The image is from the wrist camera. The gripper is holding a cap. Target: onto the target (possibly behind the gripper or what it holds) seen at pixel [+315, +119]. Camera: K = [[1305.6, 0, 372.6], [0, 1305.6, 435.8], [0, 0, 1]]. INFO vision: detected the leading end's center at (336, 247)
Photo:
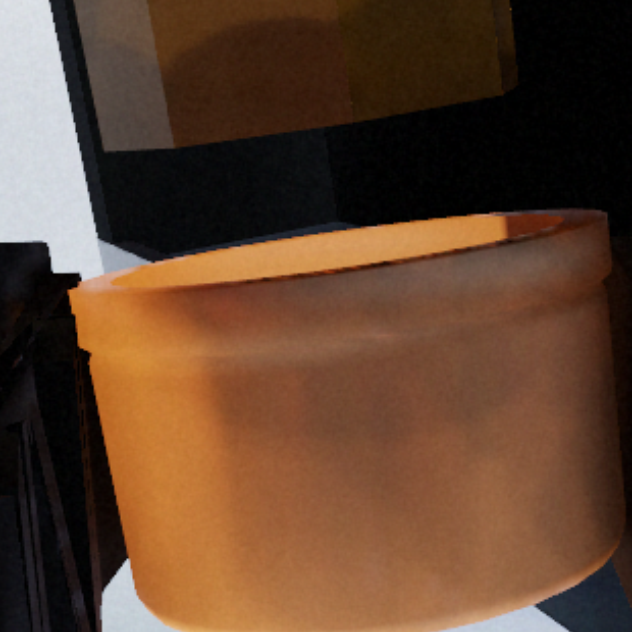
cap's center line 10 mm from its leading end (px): (360, 415)
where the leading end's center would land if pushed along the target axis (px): (318, 124)
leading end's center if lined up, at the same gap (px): (332, 234)
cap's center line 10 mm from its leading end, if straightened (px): (361, 412)

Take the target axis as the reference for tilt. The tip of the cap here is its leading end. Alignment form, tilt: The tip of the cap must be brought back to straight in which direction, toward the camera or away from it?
The tip must be brought back 4.3° toward the camera.

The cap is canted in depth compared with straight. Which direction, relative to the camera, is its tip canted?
Away from the camera

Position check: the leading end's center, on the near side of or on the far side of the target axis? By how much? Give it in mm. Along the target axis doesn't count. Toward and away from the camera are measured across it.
Unclear from this view: probably between 9.0 mm to the near side and 1.0 mm to the far side. A closer look or another angle would help.

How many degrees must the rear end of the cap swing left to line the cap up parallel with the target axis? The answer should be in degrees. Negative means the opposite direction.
-0.5

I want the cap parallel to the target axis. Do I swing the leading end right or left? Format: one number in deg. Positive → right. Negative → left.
-0.5
